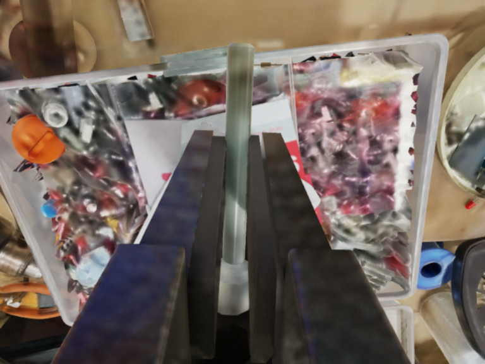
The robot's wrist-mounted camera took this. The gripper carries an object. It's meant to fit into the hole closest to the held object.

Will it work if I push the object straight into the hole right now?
No. Tilt the object's rear end 9° left and 4° to the near side, pivoting on its leading end. Shift the object 3 mm left and 6 mm to the near side. Then slide it straight in.
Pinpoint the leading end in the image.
[229, 305]
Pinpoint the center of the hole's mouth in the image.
[223, 346]
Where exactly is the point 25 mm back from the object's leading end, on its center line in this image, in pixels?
[235, 210]
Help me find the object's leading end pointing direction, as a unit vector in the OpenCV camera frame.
[-0.07, 0.94, 0.34]
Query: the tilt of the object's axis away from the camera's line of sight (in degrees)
51
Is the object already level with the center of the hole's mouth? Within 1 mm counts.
No
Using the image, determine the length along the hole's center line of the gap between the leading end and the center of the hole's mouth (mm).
6
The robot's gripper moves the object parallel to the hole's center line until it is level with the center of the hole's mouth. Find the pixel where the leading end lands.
[232, 322]
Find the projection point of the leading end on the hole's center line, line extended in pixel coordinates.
[220, 328]
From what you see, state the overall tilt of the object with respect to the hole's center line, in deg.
10
